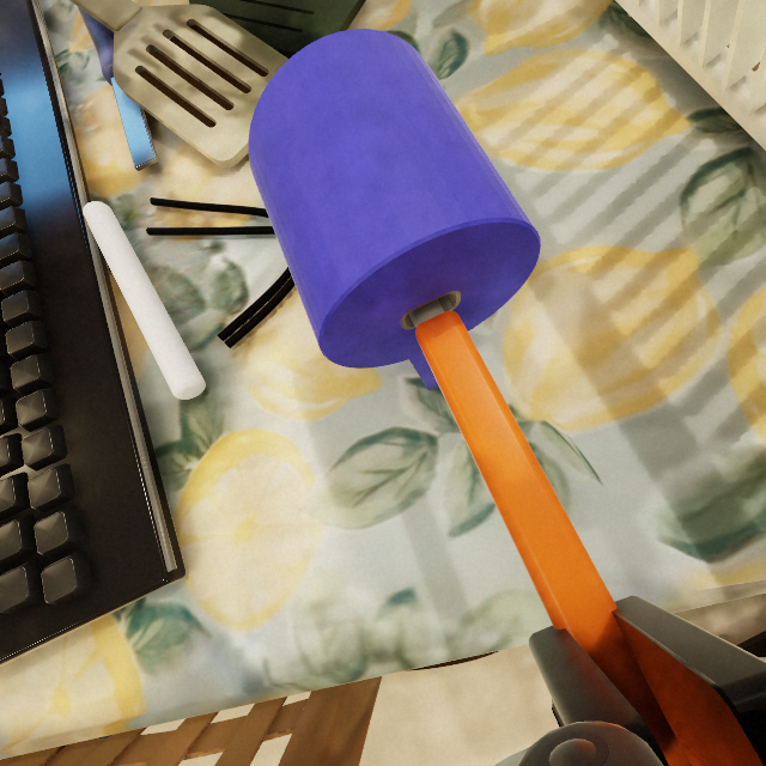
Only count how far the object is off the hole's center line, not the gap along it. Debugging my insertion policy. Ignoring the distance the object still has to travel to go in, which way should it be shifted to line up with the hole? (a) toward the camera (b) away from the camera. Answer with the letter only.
a
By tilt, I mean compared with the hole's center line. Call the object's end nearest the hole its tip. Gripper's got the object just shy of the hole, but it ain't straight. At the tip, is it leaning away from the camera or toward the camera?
Away
